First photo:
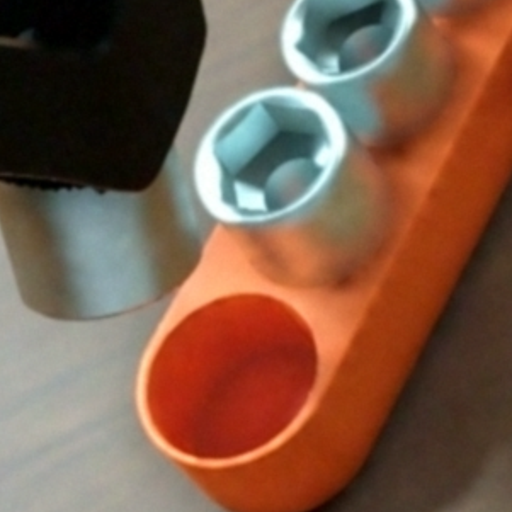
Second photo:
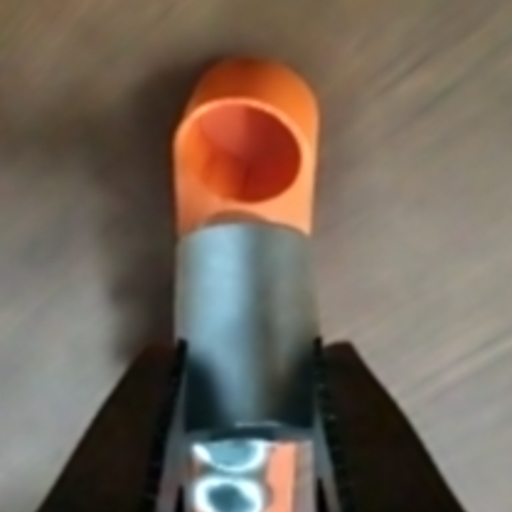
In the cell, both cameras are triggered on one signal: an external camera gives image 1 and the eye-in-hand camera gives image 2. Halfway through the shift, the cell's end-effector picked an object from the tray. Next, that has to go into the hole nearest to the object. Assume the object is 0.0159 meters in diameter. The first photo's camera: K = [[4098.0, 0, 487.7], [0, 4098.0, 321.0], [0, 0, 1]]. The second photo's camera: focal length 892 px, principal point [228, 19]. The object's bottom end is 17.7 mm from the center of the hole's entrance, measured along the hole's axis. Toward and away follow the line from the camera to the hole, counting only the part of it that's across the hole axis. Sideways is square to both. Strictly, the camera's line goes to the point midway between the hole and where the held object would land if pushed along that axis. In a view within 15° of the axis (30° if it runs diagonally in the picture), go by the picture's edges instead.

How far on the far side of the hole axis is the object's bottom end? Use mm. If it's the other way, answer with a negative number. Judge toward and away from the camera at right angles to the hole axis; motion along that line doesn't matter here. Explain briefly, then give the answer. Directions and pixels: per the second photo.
The second photo: leading end at [245, 242], hole at [241, 154]
The first photo: leading end at [112, 276], hole at [231, 375]
Let g be the gap along the axis, d the offset away from the second photo's camera, and s the offset to the right in the second photo
s ≈ 3.3 mm
In the second photo it looks 9.5 mm out along the axis: 0.59 g + 0.8 d - 0.02 s = 9.5
In the first photo it looks -1.9 mm across the axis (right is positive): 0.98 d - 0.22 s = -1.9
Solving: g = 17.8 mm, d = -1.2 mm
Final answer: -1.2
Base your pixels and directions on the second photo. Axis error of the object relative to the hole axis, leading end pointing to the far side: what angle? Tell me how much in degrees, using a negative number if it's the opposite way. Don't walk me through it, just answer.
-29
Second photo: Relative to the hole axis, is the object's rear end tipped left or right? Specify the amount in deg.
16 deg right
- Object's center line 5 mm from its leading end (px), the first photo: [98, 224]
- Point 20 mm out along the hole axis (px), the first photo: [137, 269]
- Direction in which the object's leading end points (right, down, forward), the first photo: [0.20, 0.86, 0.47]
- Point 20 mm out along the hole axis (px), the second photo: [212, 256]
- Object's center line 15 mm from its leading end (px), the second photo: [249, 380]
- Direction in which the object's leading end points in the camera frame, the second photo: [-0.02, -0.84, 0.54]
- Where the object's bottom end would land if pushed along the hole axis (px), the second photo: [266, 154]
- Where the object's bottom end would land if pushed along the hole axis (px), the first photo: [197, 370]
